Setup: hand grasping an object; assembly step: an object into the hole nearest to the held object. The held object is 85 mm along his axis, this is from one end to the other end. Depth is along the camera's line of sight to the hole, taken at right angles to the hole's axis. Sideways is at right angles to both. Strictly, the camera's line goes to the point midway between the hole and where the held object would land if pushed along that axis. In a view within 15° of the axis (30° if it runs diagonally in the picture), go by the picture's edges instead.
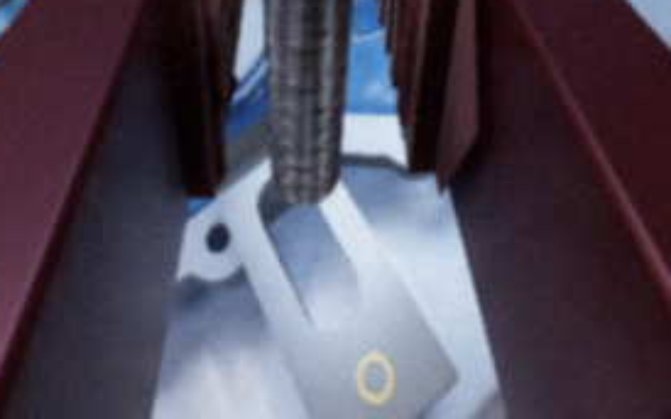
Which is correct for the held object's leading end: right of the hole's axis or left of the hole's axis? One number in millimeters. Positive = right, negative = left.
8.7
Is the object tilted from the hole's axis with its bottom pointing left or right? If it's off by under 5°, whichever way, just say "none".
left
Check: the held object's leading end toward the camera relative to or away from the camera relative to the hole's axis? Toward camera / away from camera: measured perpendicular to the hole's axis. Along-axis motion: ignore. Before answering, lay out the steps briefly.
Bottom at [305, 167], hole at [305, 244]
Gap along the axis ≈ 89.8 mm
Pushed straight in, it lands at [357, 281]
Its miss has a component of 62.5 px toward the camera
Scale that way ≈ 3.6 px/mm
Offset = 62.5 / 3.6 = 17.4 mm
Answer: toward
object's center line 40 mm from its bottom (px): [307, 42]
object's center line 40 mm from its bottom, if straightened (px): [262, 73]
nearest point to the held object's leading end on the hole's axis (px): [235, 124]
